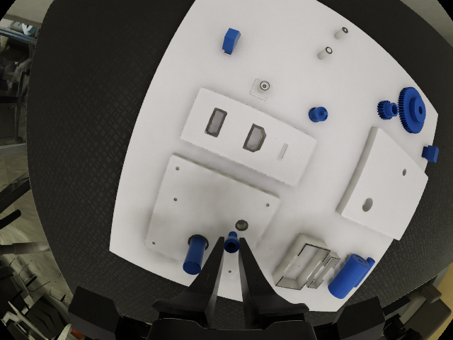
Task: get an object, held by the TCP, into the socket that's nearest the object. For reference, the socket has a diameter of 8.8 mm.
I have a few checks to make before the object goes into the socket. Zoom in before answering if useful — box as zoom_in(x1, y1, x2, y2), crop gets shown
zoom_in(170, 190, 270, 290)
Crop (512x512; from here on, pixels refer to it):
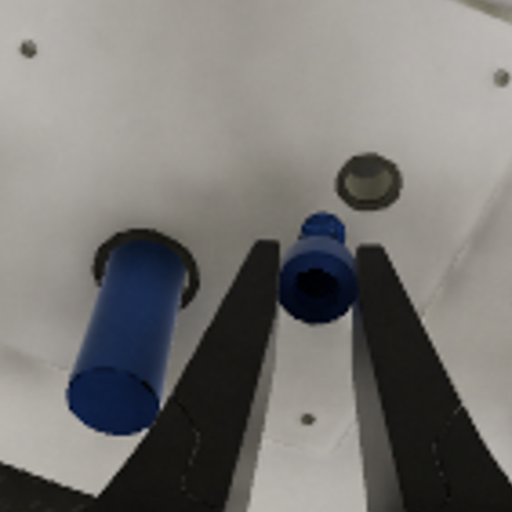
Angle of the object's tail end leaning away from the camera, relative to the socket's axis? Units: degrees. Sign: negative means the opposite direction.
-13.2
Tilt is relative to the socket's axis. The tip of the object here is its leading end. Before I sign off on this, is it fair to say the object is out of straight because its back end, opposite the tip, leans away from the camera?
No
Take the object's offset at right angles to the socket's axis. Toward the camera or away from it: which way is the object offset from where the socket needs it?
Away
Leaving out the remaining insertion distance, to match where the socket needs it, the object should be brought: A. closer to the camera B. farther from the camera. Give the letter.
A
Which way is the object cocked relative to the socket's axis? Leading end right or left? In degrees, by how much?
right, 2.3 degrees
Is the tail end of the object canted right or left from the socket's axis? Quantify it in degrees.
left, 2.3 degrees
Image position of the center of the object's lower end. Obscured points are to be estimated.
[323, 232]
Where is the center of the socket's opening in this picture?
[369, 183]
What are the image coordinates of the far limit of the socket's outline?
[370, 203]
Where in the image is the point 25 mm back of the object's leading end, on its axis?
[317, 282]
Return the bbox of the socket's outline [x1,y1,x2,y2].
[345, 163, 392, 203]
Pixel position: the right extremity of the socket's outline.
[392, 181]
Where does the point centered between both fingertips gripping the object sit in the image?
[310, 259]
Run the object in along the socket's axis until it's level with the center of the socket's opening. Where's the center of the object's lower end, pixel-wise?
[322, 208]
